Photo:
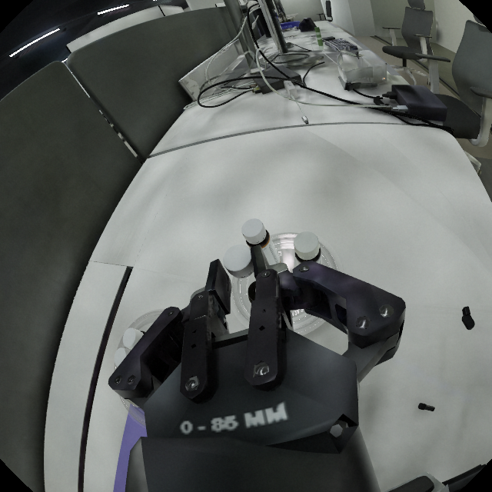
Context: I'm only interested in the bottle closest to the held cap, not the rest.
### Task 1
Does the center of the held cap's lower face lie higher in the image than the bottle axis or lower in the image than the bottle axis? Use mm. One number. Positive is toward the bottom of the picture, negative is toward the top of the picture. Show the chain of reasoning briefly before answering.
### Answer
Bottom at (242, 265), bottle at (258, 290)
Gap along the axis ≈ 28.8 mm
Pushed straight on, it lands at (254, 280)
Its miss has a component of 10.4 px toward the top of the picture
Scale that way ≈ 1.11 px/mm
Offset = 10.4 / 1.11 = 9.4 mm
=> -9.4

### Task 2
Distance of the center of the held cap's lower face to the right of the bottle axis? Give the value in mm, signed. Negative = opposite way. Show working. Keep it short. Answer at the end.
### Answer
Bottom at (242, 265), bottle at (258, 290)
Gap along the axis ≈ 28.8 mm
Pushed straight on, it lands at (254, 280)
Its miss has a component of 3.8 px to the left
Scale that way ≈ 1.16 px/mm
Offset = 3.8 / 1.16 = 3.3 mm
=> -3.3

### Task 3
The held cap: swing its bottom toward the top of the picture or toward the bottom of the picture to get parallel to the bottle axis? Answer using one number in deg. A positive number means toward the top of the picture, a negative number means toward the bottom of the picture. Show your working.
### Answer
Bottom at (242, 265)
10 mm back along its center line: (238, 259)
If it were straight, that would be at (238, 259)
The difference has a component of 0.1 px toward the top of the picture
At about 1.25 px/mm, that's 0.1 / 1.25 = 0.1 mm
Its top leans asin(0.1 / 10) = 1° that way, so its bottom points toward the bottom of the picture
=> +1
